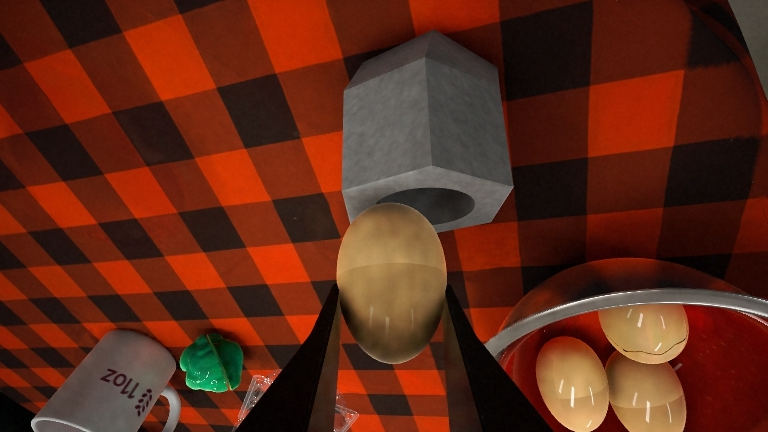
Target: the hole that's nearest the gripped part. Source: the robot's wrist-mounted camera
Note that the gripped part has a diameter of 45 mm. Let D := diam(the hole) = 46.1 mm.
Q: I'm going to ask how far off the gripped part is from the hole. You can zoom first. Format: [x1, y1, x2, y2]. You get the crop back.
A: [240, 80, 540, 380]
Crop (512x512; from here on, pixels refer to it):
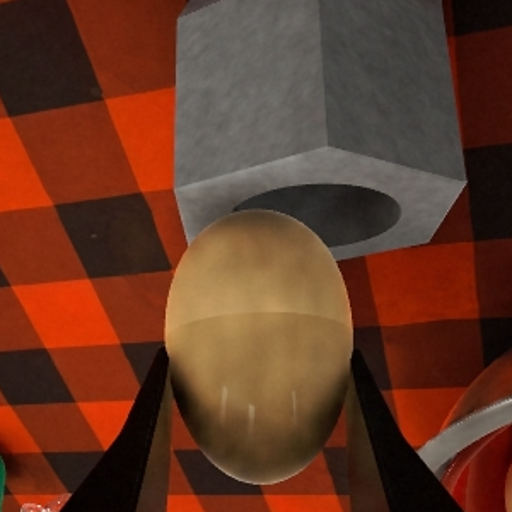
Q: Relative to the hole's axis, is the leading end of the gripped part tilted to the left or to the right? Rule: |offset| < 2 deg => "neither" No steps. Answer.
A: neither
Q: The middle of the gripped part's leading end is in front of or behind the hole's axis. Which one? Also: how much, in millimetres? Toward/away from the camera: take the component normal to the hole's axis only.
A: 9.2 mm in front
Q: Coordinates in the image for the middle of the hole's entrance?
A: (313, 219)
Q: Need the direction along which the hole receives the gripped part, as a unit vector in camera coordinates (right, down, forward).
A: [-0.02, -0.93, 0.36]
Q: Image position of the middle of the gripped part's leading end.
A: (254, 214)
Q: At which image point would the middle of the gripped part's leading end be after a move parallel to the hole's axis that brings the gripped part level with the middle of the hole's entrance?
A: (254, 208)
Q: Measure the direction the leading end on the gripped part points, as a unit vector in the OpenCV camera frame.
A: [-0.03, -0.94, 0.35]
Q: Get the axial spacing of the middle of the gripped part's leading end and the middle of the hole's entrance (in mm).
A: 1.6
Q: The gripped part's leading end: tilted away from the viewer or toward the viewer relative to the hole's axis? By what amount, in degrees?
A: 1 deg toward
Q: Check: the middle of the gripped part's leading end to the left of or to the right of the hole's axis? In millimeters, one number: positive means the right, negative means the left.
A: -15.4
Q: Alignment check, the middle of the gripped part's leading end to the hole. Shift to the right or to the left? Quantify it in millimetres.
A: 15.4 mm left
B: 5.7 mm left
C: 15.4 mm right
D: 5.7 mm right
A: C
